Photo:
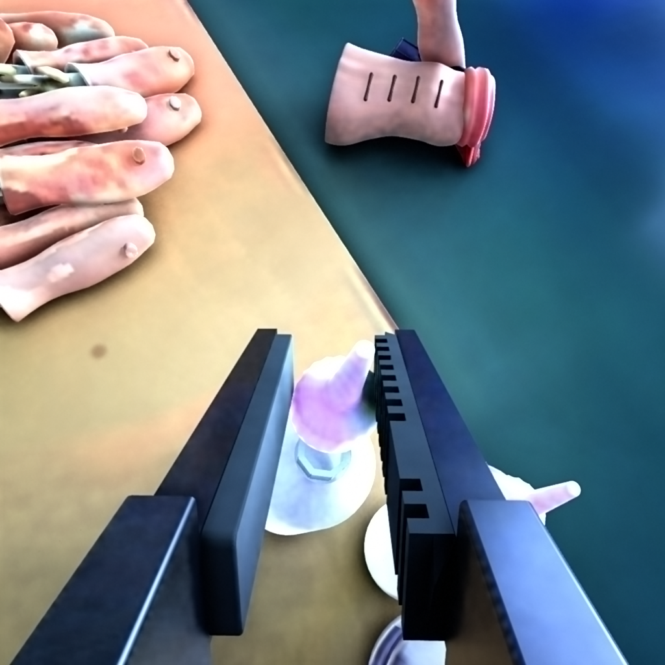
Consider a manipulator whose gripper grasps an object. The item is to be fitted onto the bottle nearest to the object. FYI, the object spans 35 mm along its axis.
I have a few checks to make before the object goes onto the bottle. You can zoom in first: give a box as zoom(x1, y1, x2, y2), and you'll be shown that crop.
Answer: zoom(220, 300, 440, 520)
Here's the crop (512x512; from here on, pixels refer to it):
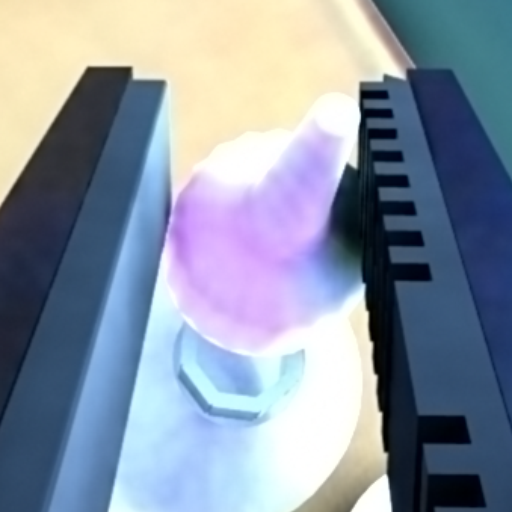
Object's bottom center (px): [259, 259]
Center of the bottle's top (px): [242, 348]
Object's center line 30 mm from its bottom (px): [316, 139]
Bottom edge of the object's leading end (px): [259, 359]
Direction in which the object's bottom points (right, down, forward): [-0.12, 0.39, 0.91]
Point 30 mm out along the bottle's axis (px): [276, 273]

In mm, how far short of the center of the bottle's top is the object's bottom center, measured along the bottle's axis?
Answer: Hard to tell from nearly end-on: roughly 17 to 31 mm. A look from the side would help.
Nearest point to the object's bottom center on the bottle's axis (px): [266, 295]
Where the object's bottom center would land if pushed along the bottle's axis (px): [236, 318]
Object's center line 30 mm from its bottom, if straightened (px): [309, 133]

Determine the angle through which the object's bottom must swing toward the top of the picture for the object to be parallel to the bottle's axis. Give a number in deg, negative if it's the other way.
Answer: -1

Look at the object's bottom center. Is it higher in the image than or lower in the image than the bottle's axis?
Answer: Higher

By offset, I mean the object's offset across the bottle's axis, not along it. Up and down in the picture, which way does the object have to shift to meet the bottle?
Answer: Down

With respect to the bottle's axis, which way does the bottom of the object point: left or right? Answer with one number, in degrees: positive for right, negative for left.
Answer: -1

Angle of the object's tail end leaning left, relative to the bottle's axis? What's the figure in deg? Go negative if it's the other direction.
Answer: -1

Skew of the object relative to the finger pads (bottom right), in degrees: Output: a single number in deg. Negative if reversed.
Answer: -8
